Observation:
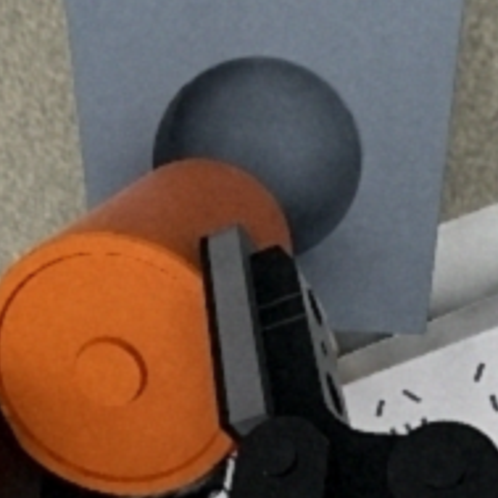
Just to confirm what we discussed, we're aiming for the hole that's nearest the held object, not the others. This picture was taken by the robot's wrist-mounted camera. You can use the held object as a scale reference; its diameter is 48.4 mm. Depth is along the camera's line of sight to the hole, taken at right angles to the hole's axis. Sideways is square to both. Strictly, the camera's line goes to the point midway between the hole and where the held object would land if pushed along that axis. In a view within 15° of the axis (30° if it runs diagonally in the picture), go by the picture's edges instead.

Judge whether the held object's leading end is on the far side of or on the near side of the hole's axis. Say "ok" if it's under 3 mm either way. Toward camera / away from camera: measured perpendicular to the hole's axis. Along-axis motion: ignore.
Far side
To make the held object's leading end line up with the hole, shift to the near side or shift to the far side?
Near side
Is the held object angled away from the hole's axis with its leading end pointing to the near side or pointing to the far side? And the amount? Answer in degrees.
Far side, 5.9°
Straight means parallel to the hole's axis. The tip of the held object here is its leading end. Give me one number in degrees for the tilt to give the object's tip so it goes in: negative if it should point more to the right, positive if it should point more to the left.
+3.1°
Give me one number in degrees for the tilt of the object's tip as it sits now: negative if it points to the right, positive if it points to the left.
-3.1°
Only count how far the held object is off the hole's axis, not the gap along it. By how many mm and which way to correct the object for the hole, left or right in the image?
3 mm right
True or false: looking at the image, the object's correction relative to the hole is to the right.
True
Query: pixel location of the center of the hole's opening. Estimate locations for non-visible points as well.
(253, 167)
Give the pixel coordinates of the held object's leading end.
(198, 251)
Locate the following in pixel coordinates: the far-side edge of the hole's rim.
(212, 254)
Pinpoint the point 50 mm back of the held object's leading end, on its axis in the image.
(152, 314)
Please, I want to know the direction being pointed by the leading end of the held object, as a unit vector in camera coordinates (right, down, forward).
[0.25, -0.37, 0.89]
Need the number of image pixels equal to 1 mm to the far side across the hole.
3.9
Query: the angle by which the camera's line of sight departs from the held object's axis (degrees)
18.4°
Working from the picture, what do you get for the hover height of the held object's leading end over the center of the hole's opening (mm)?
6 mm
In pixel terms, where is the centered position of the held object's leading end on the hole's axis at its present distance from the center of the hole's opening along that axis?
(250, 173)
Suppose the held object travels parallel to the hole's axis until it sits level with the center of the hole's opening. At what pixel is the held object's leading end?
(202, 243)
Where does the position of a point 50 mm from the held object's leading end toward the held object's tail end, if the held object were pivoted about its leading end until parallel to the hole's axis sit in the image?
(155, 339)
